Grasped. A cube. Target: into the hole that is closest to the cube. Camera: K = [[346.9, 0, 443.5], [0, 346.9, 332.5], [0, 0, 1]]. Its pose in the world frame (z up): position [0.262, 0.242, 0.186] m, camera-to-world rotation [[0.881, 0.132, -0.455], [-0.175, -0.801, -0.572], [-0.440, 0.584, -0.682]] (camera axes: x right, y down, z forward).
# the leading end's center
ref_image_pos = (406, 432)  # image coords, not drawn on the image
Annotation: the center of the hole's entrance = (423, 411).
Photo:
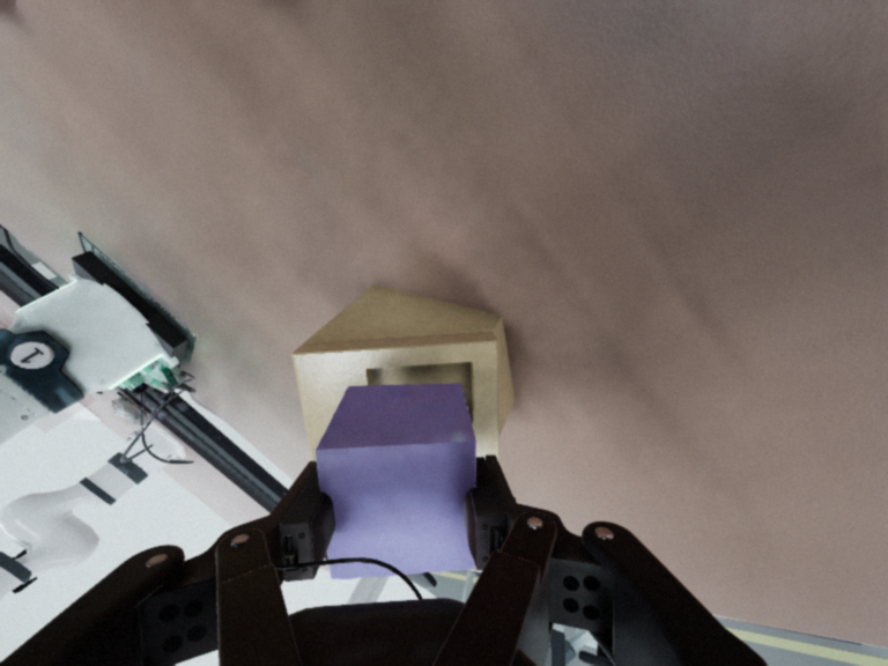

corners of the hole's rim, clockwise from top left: (365, 368), (472, 361), (476, 451), (377, 457)
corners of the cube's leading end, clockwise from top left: (347, 385), (461, 382), (460, 475), (355, 479)
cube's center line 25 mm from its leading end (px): (404, 459)
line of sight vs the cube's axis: 30.6°
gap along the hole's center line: 26.4 mm
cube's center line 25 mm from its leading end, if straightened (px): (403, 461)
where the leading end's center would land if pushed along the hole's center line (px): (409, 408)

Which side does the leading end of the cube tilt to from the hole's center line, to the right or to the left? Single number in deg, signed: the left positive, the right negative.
1.4

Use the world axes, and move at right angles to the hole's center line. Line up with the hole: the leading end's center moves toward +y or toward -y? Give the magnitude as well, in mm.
3.6 mm -y

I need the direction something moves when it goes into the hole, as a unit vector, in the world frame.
[-0.50, -0.32, -0.81]

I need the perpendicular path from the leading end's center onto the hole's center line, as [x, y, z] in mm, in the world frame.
[7.1, -3.6, -3.0]

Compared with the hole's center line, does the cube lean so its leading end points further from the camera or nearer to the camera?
further

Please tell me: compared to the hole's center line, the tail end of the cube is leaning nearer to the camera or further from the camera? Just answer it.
nearer

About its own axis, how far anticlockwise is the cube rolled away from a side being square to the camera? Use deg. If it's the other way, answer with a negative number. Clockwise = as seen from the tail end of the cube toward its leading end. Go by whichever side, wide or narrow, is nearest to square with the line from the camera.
6.0

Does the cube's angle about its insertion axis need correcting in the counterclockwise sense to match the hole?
Yes.

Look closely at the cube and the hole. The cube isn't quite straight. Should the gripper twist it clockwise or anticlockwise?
anticlockwise
